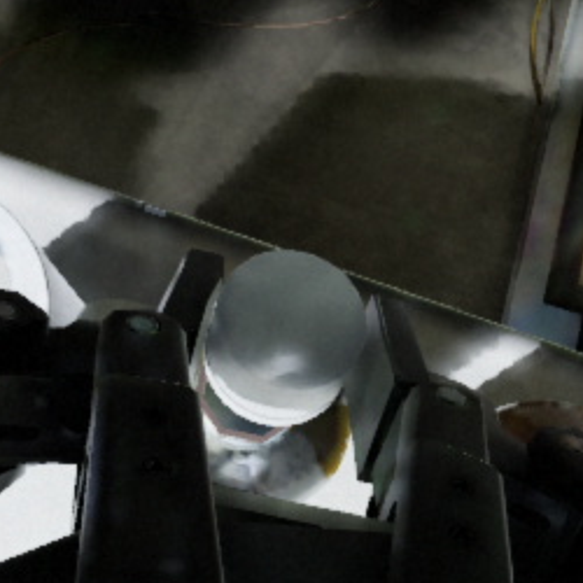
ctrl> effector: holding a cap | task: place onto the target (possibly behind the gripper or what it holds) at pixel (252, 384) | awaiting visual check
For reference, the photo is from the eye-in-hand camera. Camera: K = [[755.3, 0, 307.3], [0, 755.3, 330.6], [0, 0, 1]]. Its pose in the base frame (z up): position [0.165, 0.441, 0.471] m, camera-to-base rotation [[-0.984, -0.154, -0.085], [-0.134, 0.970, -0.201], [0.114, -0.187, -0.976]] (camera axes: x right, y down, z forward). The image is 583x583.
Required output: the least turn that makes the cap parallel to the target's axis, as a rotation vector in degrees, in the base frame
[-15, 5, 0]
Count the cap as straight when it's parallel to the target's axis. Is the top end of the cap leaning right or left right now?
Right
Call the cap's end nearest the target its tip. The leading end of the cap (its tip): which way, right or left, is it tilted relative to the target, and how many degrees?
Left, 7°
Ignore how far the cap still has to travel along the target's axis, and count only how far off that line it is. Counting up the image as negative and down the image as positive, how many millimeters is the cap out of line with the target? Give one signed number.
-5 mm
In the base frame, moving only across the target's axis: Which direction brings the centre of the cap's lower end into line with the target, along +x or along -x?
+x
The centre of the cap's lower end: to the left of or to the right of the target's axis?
Right
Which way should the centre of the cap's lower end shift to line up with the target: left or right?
Left
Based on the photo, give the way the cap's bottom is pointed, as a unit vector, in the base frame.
[0.08, 0.26, -0.96]
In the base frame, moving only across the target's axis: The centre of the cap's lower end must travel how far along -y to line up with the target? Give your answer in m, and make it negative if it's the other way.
-0.006
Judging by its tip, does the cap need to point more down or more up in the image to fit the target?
up
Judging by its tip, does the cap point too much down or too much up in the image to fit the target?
down
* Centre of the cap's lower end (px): (275, 357)
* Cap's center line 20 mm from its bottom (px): (295, 315)
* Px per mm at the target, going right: 4.6
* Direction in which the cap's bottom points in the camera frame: [-0.23, 0.42, 0.88]
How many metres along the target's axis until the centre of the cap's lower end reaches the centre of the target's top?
Can't tell exactly from nearly end-on: roughly 0.000 to 0.009 m. A side view would settle it.
